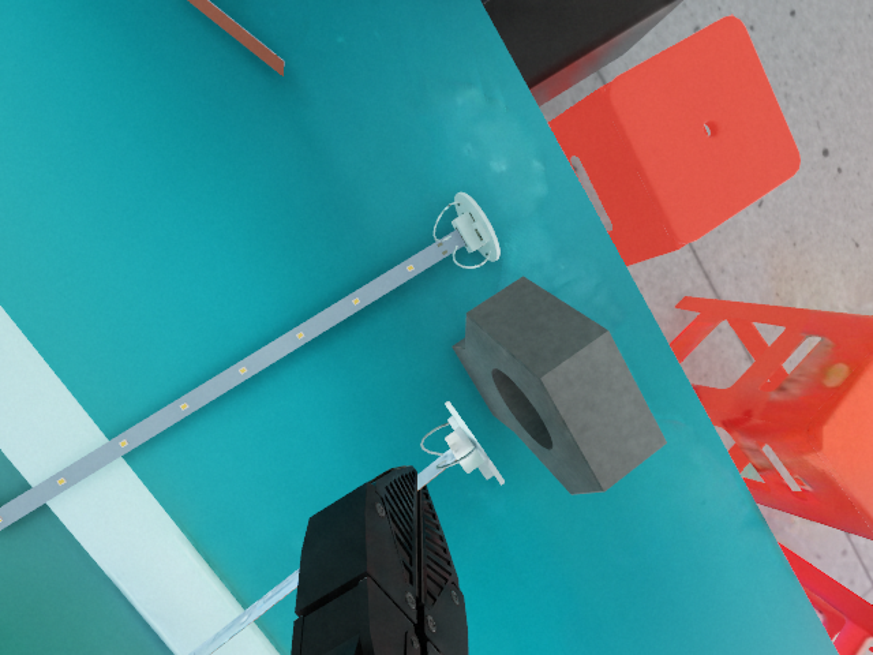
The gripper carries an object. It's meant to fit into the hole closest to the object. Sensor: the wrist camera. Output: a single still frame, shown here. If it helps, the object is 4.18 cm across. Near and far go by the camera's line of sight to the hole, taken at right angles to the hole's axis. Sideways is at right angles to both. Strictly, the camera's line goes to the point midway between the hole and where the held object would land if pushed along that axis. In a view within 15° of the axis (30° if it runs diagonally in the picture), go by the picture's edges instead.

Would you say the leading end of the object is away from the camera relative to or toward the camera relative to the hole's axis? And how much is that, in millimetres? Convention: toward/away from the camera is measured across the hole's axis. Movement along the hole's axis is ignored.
Unclear from this view: somewhere between 10 mm toward and 3 mm away. I'd look again from closer, or from another side.

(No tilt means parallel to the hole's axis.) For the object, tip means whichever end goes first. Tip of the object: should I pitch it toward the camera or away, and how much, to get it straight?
Away, 5.6°

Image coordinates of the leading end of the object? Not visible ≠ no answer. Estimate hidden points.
(476, 440)

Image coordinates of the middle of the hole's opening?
(520, 408)

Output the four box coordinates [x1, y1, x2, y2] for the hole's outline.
[491, 368, 552, 449]

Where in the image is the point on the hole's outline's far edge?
(512, 414)

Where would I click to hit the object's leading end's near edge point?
(476, 440)

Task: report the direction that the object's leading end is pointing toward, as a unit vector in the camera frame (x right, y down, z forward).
[0.82, -0.57, 0.08]

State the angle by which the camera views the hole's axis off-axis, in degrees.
77.2 degrees

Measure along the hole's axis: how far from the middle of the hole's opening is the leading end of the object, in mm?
25 mm

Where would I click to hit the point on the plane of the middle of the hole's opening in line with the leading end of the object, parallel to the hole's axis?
(521, 407)
